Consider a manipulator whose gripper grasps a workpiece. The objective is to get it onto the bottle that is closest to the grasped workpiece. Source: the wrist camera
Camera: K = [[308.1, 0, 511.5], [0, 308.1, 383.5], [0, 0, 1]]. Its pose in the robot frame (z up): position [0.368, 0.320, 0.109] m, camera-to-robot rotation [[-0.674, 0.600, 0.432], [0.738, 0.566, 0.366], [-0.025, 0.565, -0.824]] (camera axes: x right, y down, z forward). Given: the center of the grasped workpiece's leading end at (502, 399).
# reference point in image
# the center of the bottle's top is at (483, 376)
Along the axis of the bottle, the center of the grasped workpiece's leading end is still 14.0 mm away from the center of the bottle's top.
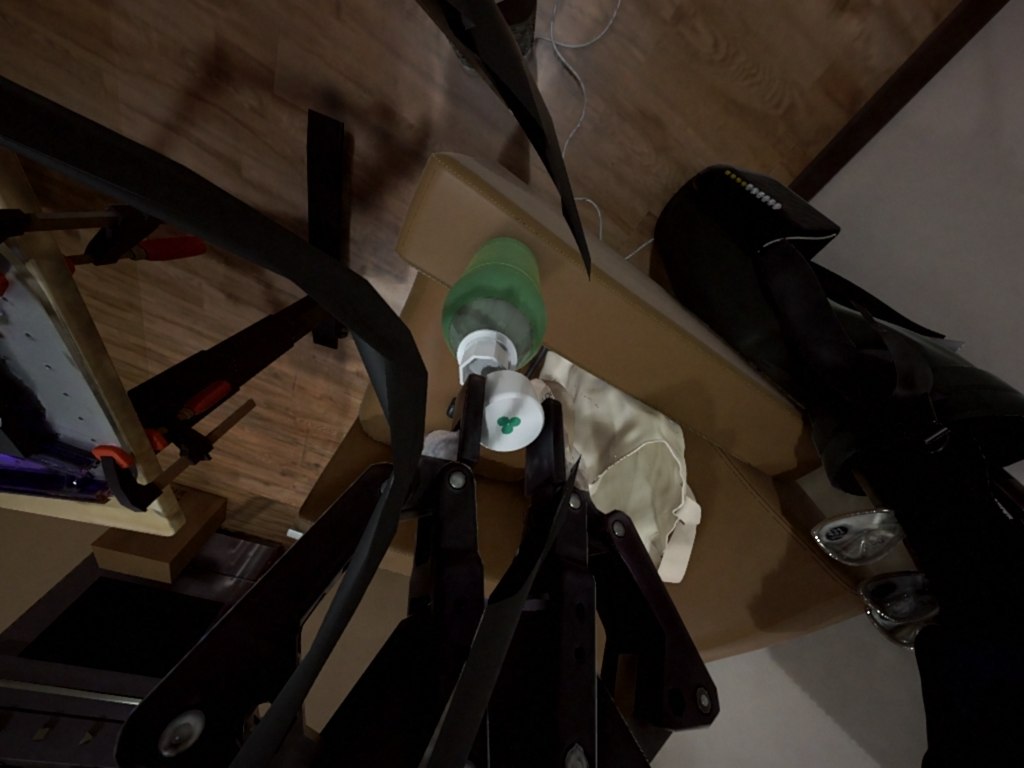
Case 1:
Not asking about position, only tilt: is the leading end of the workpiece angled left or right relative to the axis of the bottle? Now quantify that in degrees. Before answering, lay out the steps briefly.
Leading end at (502, 399)
10 mm back along its center line: (506, 412)
If it were straight, that would be at (501, 413)
The difference has a component of 4.2 px right
At about 2.35 px/mm, that's 4.2 / 2.35 = 1.8 mm
Its back end leans asin(1.8 / 10) = 10° that way, so its leading end points left
Answer: 10° left

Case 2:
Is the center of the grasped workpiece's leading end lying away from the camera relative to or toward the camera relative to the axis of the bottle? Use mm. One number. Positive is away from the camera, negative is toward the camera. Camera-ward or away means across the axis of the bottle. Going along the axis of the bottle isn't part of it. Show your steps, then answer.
Leading end at (502, 399), bottle at (483, 376)
Gap along the axis ≈ 14.0 mm
Pushed straight on, it lands at (504, 381)
Its miss has a component of 2.1 px away from the camera
Scale that way ≈ 1.7 px/mm
Offset = 2.1 / 1.7 = 1.2 mm
Answer: 1.2

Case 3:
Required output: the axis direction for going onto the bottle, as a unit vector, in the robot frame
[0.00, 0.00, -1.00]

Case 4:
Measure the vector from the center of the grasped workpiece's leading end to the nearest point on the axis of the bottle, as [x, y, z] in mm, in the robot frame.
[4.8, -9.4, 0.0]

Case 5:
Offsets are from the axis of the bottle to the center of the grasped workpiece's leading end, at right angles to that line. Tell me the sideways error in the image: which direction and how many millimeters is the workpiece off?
Right, 10.5 mm

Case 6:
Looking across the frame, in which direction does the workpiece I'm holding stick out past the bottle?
To the right.

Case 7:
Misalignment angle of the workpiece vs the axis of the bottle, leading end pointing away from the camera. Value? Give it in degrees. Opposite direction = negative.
4

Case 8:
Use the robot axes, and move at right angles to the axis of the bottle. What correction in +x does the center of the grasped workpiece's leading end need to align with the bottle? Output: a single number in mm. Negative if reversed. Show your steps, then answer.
Move right ≈ -10.5 mm, along [-0.56, 0.83, 0.00]
Move away from the camera ≈ -1.3 mm, along [0.83, 0.56, 0.00]
x: -10.5 × -0.56 + -1.3 × 0.83 = 4.8 mm
Answer: 4.8

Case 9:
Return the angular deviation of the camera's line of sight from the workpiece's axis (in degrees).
36

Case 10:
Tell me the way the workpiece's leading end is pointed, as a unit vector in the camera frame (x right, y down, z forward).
[-0.16, -0.52, 0.84]

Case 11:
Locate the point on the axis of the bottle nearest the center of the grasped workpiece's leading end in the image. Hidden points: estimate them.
(479, 393)
